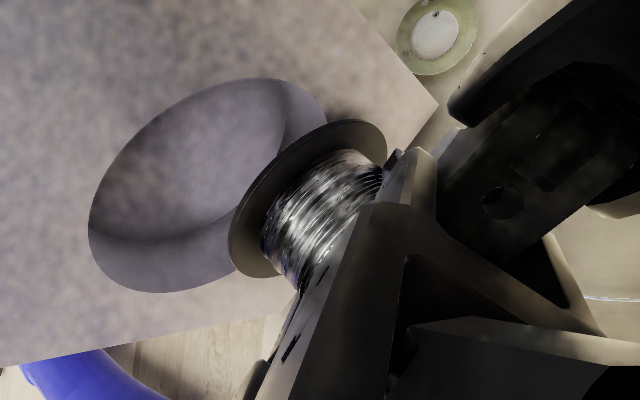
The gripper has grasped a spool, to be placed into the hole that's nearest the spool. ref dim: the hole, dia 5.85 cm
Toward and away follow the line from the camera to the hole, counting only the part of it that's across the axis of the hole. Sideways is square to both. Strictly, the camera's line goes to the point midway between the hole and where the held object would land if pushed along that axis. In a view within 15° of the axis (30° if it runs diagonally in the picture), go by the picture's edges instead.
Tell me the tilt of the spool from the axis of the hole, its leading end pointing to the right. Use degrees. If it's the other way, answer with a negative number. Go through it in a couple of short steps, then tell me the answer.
Leading end at (312, 203)
10 mm back along its center line: (335, 226)
If it were straight, that would be at (335, 225)
The difference has a component of 0.3 px to the left
At about 3.67 px/mm, that's 0.3 / 3.67 = 0.1 mm
Its rear end leans asin(0.1 / 10) = 1° that way, so its leading end points to the right
Answer: 1
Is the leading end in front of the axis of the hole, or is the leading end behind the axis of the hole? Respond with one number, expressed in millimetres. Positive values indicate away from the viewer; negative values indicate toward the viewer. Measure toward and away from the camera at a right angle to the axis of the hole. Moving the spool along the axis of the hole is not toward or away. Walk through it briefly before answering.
Leading end at (312, 203), hole at (230, 198)
Gap along the axis ≈ 1.3 mm
Pushed straight in, it lands at (310, 200)
Its miss has a component of 54.6 px away from the viewer
Scale that way ≈ 2.16 px/mm
Offset = 54.6 / 2.16 = 25.3 mm
Answer: 25.3
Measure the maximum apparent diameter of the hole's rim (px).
273 px
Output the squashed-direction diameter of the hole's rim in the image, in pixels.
172 px
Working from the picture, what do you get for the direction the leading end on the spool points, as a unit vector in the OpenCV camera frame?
[-0.62, -0.61, 0.48]
